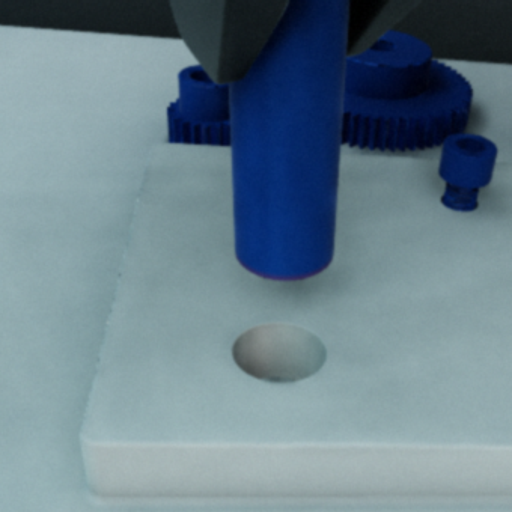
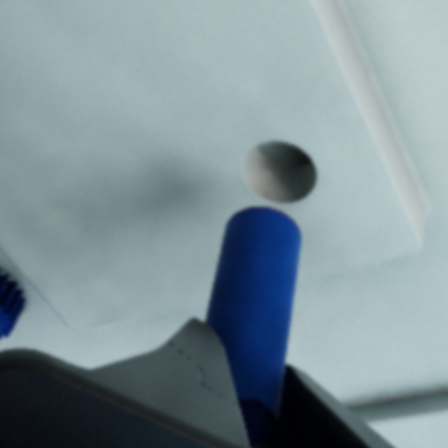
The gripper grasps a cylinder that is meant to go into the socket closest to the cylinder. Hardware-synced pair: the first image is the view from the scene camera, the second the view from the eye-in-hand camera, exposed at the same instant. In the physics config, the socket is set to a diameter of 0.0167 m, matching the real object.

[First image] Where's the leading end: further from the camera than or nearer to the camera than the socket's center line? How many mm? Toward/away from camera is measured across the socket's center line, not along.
0.4 mm nearer
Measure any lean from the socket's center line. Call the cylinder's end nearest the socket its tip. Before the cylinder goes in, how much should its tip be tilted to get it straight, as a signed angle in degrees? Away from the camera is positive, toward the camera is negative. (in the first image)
-3°
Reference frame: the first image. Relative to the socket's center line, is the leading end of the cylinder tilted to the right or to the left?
Right
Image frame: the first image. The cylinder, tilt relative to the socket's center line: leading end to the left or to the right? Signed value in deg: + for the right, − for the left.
2
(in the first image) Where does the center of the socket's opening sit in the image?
x=279, y=350
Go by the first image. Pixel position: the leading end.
x=284, y=252
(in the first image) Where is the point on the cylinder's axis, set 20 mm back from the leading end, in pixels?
x=286, y=142
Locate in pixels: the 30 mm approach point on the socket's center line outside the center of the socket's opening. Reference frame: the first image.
x=286, y=204
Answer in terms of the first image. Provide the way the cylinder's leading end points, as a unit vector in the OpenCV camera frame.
[-0.09, 0.73, 0.68]
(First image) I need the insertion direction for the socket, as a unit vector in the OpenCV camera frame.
[-0.11, 0.76, 0.64]
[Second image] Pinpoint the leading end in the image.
x=263, y=235
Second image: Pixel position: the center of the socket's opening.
x=278, y=173
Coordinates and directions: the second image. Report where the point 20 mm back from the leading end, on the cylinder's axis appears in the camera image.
x=251, y=303
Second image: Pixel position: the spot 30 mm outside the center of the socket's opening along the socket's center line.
x=254, y=264
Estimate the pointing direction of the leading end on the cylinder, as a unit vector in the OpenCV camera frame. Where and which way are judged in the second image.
[0.11, -0.76, 0.64]
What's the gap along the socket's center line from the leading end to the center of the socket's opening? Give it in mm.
21.2 mm
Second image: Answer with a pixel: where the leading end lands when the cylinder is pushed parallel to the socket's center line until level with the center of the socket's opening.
x=280, y=172
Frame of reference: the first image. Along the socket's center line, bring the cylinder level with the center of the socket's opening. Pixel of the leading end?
x=280, y=352
